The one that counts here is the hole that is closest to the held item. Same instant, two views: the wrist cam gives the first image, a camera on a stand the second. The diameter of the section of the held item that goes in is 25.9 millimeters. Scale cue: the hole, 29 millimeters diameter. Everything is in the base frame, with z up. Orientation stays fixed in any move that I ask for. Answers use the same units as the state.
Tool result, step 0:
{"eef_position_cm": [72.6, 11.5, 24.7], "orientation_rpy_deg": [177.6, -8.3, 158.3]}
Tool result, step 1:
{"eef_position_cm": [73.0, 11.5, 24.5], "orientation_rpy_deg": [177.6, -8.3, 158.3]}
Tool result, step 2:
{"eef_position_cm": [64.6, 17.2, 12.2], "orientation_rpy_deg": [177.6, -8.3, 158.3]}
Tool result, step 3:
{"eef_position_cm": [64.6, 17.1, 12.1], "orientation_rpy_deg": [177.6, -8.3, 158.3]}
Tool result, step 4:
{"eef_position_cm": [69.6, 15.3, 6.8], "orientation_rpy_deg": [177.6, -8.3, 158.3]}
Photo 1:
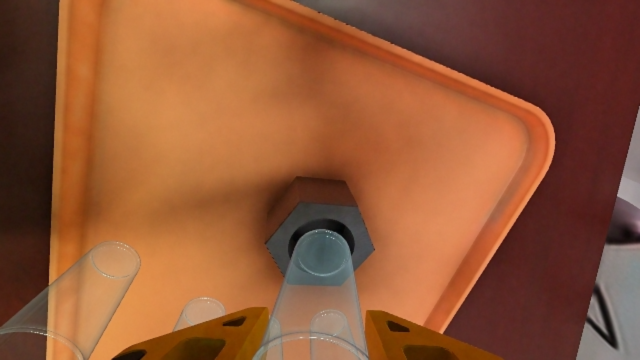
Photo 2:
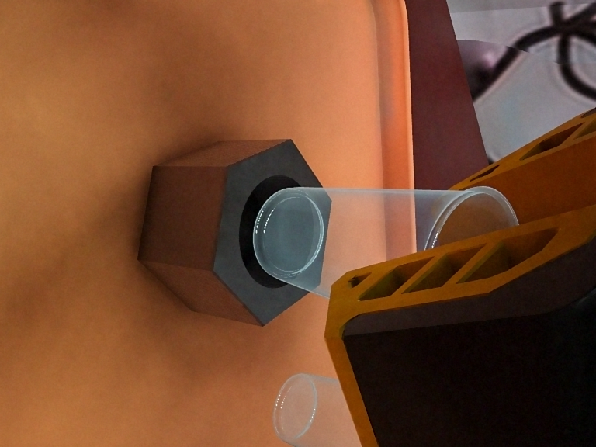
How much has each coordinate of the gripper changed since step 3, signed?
[5.0, -1.8, -5.3]
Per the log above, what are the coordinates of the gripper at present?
[69.6, 15.3, 6.8]
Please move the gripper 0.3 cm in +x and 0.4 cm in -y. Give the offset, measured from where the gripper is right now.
[0.3, -0.4, 0.0]
